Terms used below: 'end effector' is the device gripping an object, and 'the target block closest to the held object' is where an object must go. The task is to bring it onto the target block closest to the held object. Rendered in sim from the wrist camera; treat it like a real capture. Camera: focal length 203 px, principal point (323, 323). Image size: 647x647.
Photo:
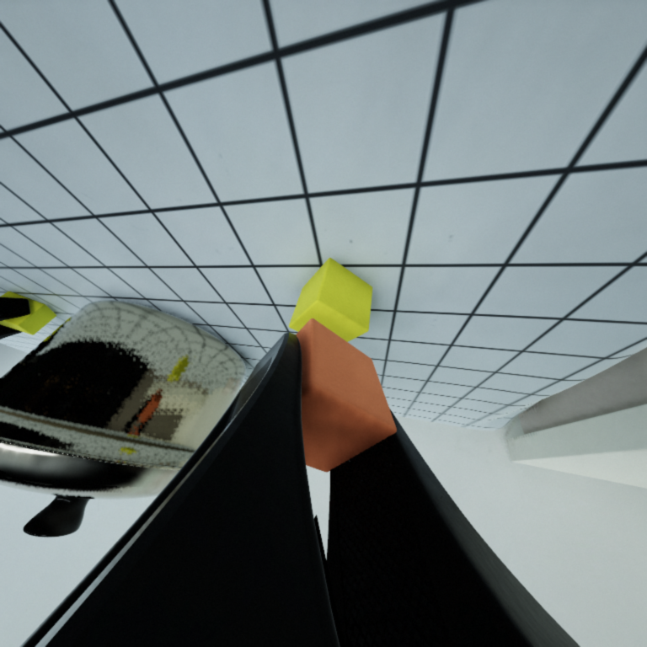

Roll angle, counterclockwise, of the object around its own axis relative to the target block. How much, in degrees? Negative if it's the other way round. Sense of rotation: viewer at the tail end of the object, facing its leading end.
-5
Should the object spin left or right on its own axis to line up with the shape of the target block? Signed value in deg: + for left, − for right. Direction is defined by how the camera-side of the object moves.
5
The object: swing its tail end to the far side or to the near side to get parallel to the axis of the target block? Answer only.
far side
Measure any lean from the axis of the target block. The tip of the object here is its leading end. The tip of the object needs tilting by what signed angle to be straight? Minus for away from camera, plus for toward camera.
+25°
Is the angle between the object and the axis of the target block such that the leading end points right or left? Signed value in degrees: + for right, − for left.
-10
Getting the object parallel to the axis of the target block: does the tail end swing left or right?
left
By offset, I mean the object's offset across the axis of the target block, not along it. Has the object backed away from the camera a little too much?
No
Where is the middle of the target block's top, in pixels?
(326, 329)
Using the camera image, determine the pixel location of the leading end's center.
(318, 362)
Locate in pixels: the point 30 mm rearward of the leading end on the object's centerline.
(320, 428)
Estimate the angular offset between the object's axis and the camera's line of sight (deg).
43°
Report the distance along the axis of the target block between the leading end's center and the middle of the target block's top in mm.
26.1 mm
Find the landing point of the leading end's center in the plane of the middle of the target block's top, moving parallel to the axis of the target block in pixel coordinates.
(329, 316)
